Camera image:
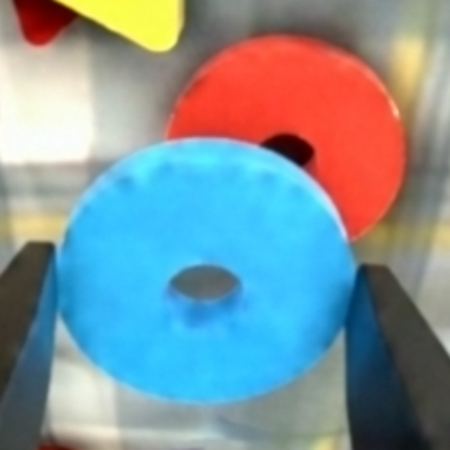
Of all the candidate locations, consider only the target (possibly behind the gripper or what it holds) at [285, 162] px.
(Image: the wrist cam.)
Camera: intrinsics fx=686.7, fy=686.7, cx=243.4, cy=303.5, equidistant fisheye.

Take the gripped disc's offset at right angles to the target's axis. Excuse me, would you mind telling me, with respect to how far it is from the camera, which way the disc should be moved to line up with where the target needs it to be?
Nearer the camera
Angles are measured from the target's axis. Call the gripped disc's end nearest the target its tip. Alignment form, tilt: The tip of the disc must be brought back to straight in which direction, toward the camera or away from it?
The tip must be brought back 3.4° toward the camera.
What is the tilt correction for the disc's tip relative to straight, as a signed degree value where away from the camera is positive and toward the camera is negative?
-3.4°
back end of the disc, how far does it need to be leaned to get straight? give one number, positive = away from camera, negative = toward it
+3.4°
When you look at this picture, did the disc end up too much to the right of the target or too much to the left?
left
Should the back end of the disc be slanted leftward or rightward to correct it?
It should be slanted leftward.
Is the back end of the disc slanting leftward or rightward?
It slants rightward.
